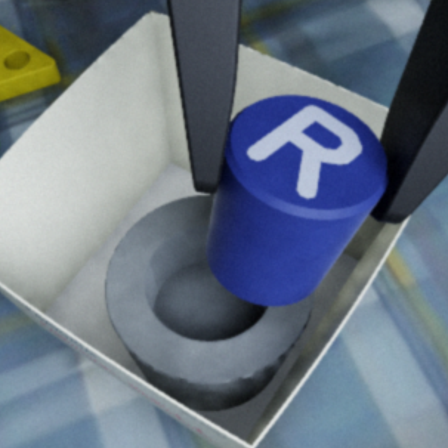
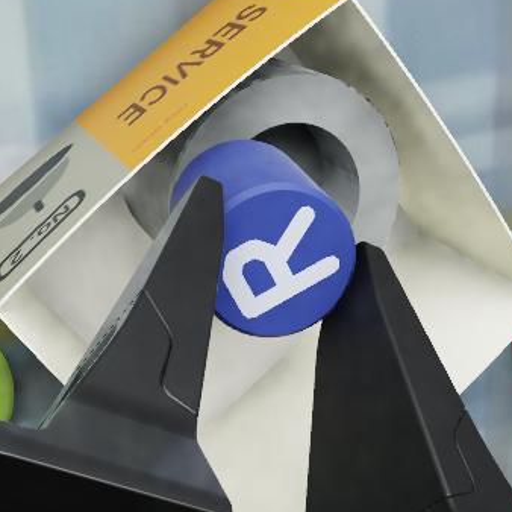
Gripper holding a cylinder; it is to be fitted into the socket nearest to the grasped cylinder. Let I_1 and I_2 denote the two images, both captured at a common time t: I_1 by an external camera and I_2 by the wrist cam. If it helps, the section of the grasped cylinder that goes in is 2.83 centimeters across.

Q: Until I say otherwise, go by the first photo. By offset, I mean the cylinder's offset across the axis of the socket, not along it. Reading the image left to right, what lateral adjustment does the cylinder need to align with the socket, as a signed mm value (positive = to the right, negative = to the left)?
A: -12.7 mm

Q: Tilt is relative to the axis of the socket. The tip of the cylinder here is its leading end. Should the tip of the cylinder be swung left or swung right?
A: It should be swung right.

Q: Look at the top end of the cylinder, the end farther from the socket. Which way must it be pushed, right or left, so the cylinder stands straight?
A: Left

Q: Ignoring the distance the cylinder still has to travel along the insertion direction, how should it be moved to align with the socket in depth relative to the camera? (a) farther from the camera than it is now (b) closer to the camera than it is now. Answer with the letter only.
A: b

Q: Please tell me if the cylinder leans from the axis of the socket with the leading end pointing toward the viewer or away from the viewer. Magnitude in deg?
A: 6 degrees toward

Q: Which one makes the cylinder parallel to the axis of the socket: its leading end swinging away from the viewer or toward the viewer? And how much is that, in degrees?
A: 6 degrees away
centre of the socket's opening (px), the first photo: [208, 280]
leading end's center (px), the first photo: [264, 256]
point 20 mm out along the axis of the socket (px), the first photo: [208, 231]
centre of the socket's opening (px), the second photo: [290, 199]
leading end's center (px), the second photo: [239, 208]
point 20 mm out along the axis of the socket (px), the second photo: [334, 228]
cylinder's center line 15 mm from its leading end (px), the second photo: [257, 235]
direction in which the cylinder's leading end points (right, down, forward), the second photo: [-0.22, -0.32, 0.92]
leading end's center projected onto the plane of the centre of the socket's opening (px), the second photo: [229, 200]
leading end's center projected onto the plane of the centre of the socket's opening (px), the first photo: [261, 268]

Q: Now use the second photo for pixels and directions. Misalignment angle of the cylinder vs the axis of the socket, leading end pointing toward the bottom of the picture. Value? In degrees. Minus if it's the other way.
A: -3
